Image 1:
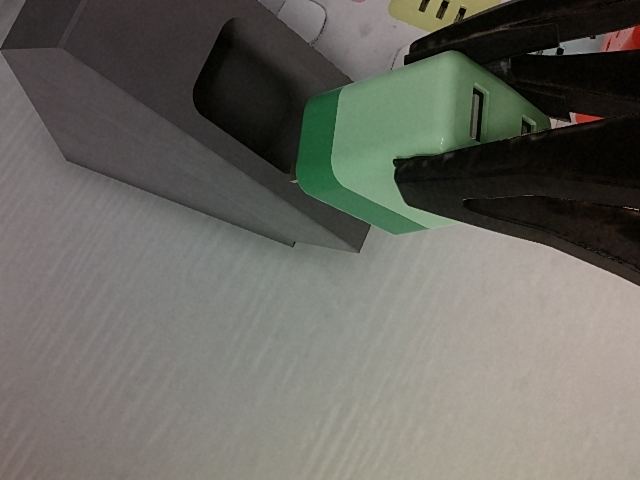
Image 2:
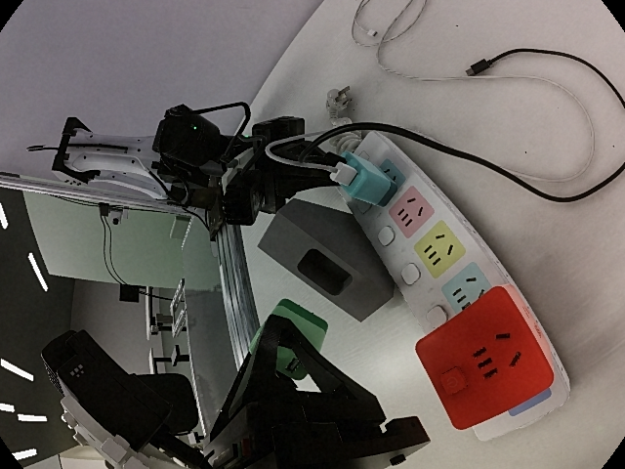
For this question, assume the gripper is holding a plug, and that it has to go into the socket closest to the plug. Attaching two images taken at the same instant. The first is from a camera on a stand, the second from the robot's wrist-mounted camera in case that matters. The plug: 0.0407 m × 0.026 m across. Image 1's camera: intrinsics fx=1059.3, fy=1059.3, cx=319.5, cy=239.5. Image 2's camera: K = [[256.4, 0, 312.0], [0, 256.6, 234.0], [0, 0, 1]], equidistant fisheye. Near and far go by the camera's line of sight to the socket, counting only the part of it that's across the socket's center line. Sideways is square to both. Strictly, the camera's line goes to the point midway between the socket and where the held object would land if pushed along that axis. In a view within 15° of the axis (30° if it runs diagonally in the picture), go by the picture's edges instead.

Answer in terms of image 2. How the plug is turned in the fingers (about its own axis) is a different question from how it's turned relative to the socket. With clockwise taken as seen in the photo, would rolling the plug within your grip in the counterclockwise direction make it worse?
Yes
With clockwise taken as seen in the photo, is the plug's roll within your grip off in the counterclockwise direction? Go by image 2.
Yes
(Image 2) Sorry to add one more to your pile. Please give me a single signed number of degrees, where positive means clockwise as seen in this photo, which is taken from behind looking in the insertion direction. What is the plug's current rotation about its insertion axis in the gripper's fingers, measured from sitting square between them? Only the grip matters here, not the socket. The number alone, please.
-2
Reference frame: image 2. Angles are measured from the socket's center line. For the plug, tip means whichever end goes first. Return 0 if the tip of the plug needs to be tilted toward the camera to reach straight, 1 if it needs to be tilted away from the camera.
0
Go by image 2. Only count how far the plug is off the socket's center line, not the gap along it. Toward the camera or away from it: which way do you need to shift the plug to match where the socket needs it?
Toward
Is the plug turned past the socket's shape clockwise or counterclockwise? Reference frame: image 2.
counterclockwise
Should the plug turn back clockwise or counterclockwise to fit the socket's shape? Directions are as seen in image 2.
clockwise
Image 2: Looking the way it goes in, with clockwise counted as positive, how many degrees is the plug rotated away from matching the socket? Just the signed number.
-8
